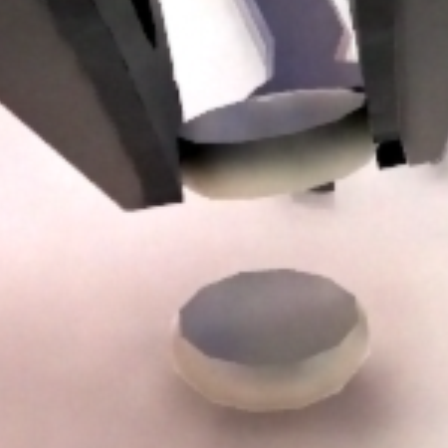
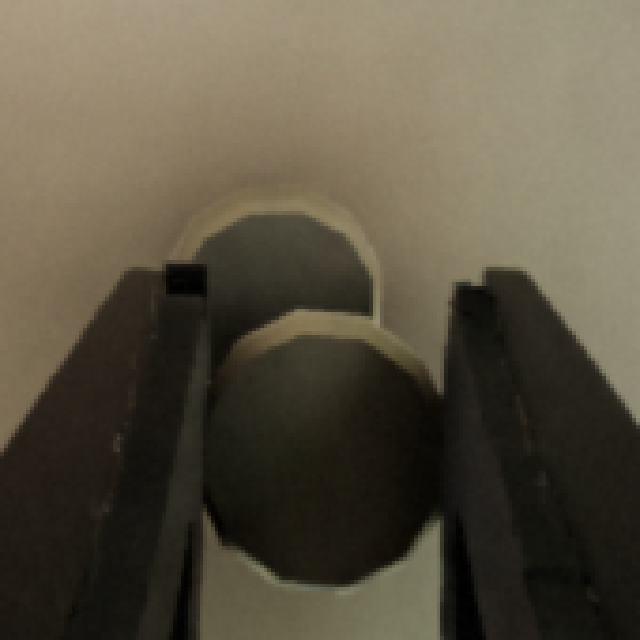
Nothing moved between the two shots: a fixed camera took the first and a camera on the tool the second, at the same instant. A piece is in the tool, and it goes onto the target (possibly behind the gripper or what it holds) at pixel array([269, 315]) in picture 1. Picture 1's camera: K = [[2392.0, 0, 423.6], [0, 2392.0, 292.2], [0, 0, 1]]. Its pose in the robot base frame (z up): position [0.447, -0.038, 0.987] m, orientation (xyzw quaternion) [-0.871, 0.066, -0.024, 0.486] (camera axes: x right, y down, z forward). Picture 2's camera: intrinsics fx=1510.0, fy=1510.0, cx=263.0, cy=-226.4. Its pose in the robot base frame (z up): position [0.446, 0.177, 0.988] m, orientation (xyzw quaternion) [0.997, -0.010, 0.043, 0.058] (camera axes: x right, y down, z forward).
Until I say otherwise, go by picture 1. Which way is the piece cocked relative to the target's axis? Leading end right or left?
right

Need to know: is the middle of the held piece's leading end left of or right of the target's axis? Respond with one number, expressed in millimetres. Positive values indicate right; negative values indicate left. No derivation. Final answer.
+1.7

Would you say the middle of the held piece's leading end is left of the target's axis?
no

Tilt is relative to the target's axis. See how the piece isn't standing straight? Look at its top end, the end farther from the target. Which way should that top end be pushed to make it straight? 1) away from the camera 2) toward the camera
2

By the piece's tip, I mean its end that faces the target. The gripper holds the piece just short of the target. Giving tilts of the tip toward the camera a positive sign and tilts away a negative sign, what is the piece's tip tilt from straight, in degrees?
+14°

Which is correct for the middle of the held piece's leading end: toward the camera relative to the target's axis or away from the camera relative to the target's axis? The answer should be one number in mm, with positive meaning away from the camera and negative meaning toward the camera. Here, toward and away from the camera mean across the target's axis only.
-1.8
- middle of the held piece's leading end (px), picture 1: [281, 171]
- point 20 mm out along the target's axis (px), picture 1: [254, 94]
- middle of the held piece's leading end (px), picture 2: [322, 436]
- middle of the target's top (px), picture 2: [275, 307]
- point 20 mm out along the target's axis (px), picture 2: [307, 463]
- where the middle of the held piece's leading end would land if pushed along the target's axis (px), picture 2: [298, 330]
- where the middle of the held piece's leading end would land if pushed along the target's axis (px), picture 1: [291, 325]
